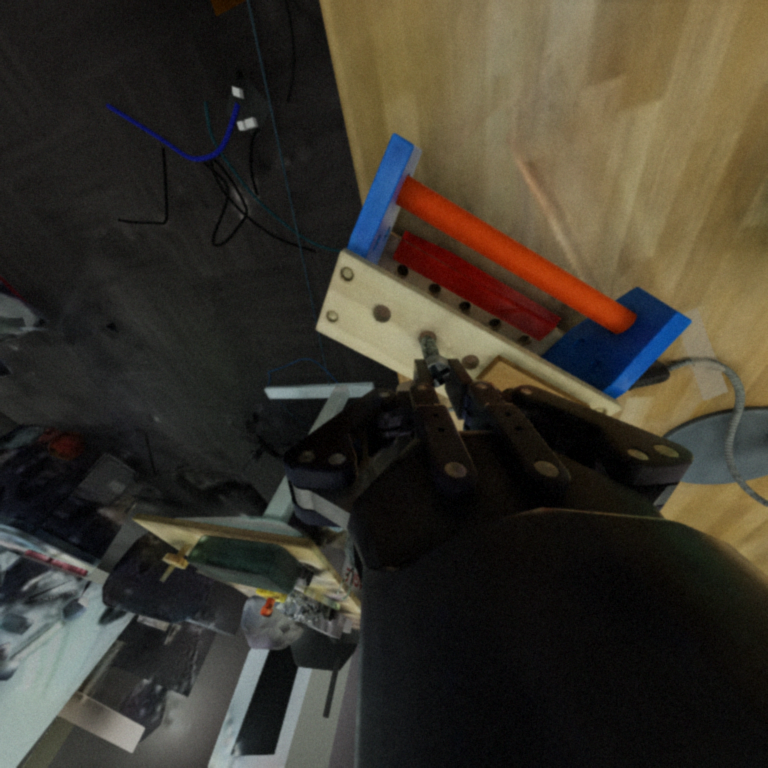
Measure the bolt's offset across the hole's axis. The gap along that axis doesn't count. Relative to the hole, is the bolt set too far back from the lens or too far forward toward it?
Too far forward toward the lens, 2.2 mm.

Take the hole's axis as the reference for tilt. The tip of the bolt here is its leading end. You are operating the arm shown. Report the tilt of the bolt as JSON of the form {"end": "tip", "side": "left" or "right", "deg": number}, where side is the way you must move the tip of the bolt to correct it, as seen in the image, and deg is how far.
{"end": "tip", "side": "right", "deg": 12}

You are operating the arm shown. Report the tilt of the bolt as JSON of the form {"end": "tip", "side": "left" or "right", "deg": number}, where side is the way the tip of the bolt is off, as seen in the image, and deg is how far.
{"end": "tip", "side": "left", "deg": 12}

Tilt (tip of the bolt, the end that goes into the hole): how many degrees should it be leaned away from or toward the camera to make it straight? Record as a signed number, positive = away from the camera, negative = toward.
-5°

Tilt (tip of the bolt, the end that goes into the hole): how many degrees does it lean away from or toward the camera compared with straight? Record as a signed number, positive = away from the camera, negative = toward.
5°
